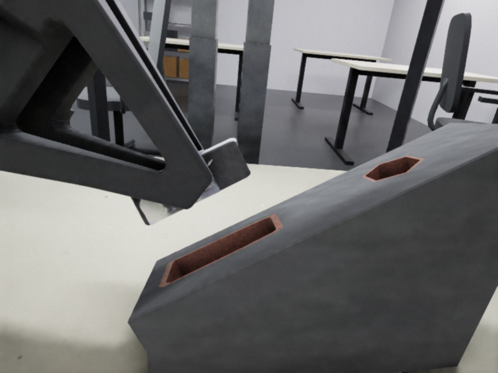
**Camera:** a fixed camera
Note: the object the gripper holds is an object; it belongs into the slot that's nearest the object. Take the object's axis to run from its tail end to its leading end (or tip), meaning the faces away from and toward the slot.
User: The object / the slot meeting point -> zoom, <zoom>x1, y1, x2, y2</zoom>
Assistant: <zoom>140, 120, 370, 350</zoom>
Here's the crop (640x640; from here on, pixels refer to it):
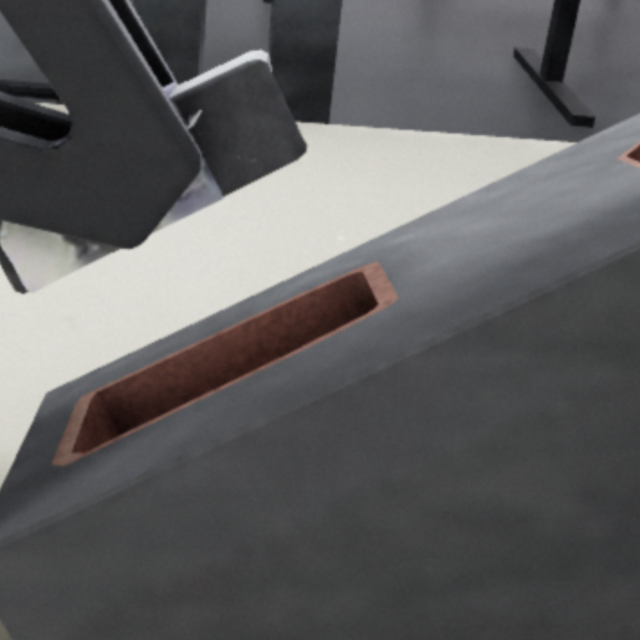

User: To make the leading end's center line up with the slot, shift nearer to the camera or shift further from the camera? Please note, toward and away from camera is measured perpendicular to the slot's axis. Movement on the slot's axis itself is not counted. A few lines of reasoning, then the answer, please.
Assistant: Leading end at (168, 214), slot at (225, 356)
Gap along the axis ≈ 18.9 mm
Pushed straight in, it lands at (231, 335)
Its miss has a component of 15.9 px further from the camera
Scale that way ≈ 2.44 px/mm
Offset = 15.9 / 2.44 = 6.5 mm
So: Nearer

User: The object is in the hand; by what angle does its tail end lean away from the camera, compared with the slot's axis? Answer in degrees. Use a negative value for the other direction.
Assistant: 0

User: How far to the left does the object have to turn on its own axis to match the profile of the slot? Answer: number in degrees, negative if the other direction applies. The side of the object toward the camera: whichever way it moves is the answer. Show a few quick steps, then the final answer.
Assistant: Across its leading end, its midline runs from (29, 281) to (307, 147)
Matched to the slot, that would run from (30, 280) to (307, 147)
So it's rolled about 1° to the right
So: 1
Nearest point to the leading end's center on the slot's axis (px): (159, 229)
